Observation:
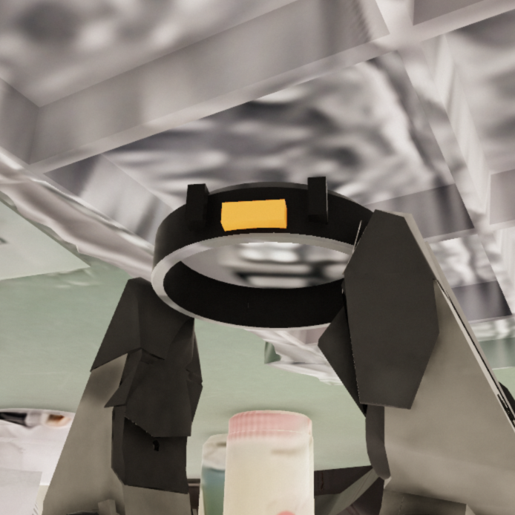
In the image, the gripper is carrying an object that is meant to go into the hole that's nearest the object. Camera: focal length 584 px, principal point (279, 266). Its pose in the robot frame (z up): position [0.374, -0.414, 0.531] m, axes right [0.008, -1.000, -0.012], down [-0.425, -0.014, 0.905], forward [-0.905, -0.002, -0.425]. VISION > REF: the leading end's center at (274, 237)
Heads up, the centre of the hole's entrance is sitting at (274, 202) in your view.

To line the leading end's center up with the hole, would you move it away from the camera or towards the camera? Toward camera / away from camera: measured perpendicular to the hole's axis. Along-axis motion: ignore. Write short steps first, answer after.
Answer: Leading end at (274, 237), hole at (274, 202)
Gap along the axis ≈ 4.2 mm
Pushed straight in, it lands at (275, 219)
Its miss has a component of 17.1 px away from the camera
Scale that way ≈ 2.55 px/mm
Offset = 17.1 / 2.55 = 6.7 mm
Answer: Towards

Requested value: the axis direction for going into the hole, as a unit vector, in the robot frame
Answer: [0.00, 0.00, -1.00]

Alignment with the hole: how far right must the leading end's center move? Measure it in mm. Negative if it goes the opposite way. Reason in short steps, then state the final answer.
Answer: Leading end at (274, 237), hole at (274, 202)
Gap along the axis ≈ 4.2 mm
Pushed straight in, it lands at (275, 219)
Its miss has a component of 1.1 px right
Scale that way ≈ 4.98 px/mm
Offset = 1.1 / 4.98 = 0.2 mm
Answer: -0.2

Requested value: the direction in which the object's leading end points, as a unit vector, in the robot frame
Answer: [0.00, 0.00, -1.00]

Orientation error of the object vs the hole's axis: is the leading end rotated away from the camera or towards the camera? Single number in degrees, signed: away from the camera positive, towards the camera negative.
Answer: 0
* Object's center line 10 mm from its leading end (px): (274, 282)
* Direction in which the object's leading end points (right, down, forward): [0.01, -0.91, 0.42]
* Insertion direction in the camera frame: [0.01, -0.91, 0.43]
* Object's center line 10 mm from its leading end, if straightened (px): (274, 282)
